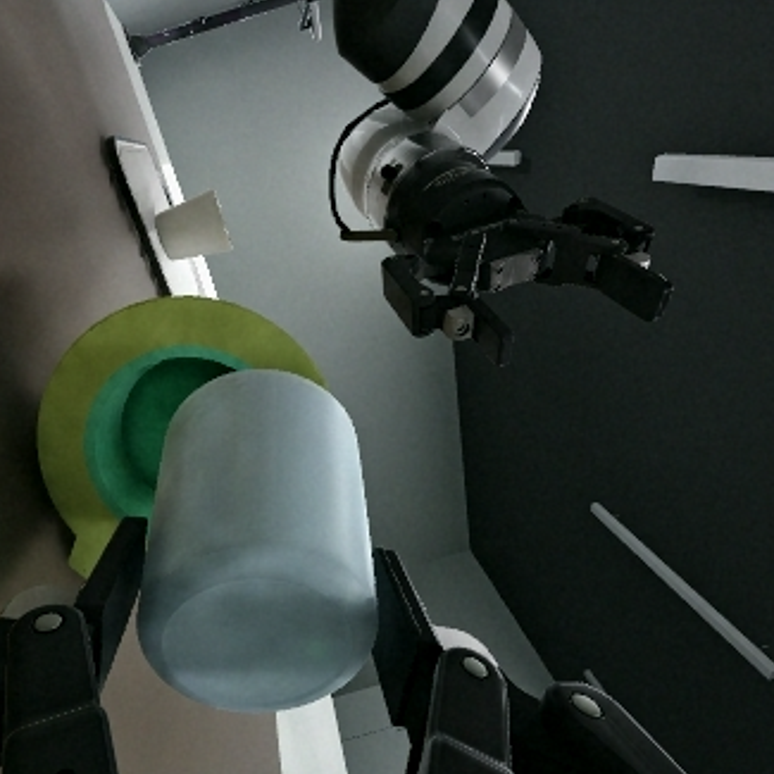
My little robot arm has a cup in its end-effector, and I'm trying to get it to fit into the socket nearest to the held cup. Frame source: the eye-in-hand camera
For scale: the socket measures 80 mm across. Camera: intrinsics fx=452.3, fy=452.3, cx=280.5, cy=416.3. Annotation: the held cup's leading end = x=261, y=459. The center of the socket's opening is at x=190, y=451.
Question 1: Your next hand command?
Swing the cup's tail end 5° left and 14° towards the camera, pivoting on its leading end. Shift the cup 28.6 mm left and 10.5 mm away from the camera. Then guide it straight in.
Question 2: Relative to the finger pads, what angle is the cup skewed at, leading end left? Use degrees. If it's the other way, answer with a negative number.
1
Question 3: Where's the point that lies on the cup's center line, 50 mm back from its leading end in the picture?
x=259, y=548
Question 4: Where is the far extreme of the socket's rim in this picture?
x=165, y=534
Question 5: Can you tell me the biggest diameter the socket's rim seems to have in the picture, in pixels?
190 px
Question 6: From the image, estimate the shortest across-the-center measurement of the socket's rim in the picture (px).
179 px
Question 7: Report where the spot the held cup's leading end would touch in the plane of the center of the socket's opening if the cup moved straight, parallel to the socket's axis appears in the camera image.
x=262, y=448
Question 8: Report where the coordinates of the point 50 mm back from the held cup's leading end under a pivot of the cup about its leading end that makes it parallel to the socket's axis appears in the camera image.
x=259, y=510
